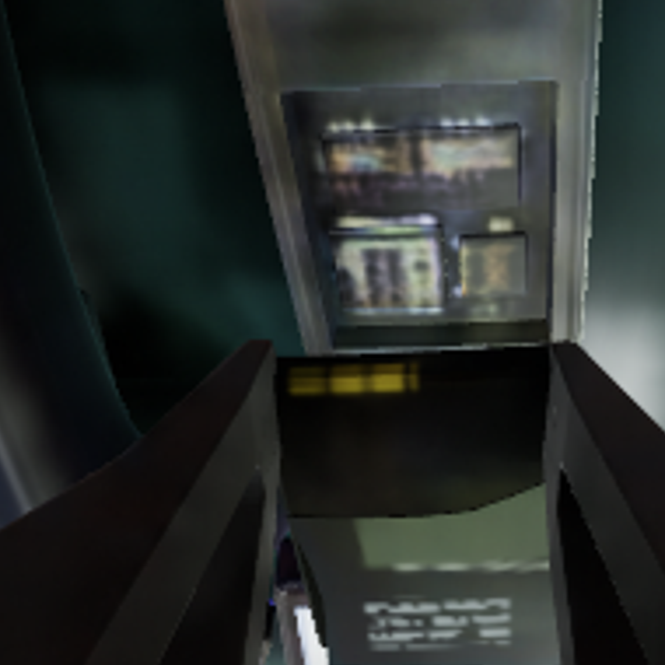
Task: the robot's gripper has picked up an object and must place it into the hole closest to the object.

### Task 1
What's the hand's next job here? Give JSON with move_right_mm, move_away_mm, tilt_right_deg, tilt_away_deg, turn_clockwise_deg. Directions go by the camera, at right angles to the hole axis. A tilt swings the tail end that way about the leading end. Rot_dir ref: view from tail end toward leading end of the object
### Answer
{"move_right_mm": 0.7, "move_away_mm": -9.7, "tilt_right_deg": 0, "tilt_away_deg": 14, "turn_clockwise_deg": 0}
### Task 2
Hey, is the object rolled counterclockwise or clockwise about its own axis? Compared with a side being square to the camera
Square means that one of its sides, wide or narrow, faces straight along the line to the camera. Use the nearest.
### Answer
counterclockwise
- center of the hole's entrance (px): [430, 233]
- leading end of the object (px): [424, 503]
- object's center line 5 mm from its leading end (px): [424, 531]
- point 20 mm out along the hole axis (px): [430, 342]
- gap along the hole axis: 39 mm
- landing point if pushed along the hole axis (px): [425, 276]
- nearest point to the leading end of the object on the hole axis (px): [430, 467]
